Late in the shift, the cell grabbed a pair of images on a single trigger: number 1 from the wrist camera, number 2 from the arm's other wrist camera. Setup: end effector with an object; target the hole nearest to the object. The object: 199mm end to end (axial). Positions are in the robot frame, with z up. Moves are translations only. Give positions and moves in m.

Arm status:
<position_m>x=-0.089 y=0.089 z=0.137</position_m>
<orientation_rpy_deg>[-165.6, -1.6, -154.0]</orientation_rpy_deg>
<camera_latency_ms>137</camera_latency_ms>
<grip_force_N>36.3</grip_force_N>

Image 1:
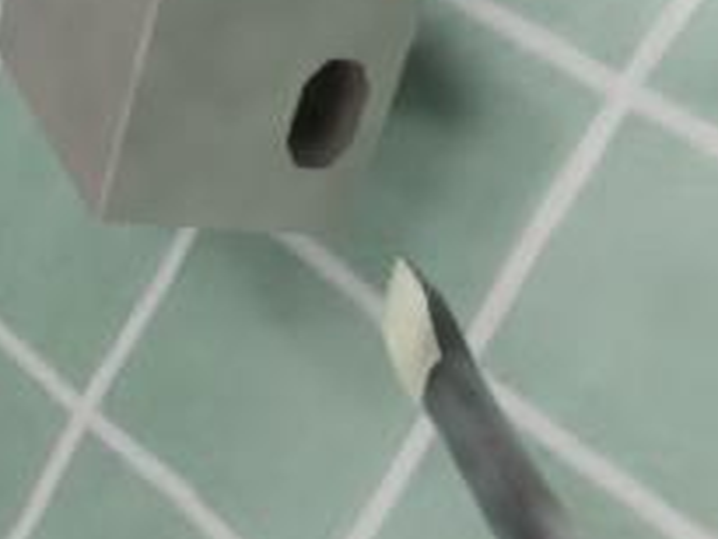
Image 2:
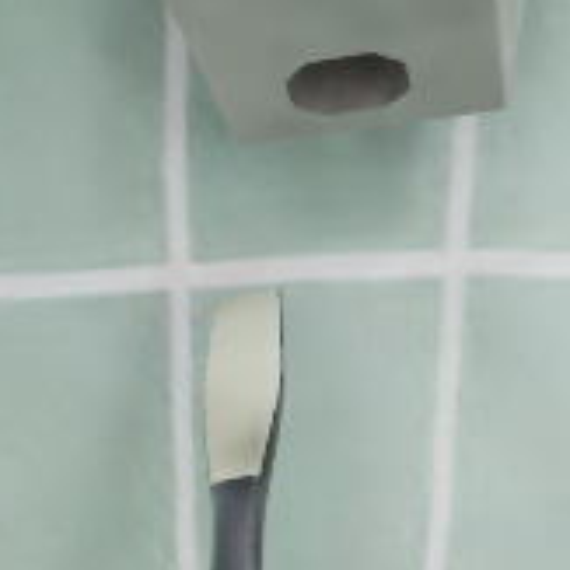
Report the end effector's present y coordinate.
0.089
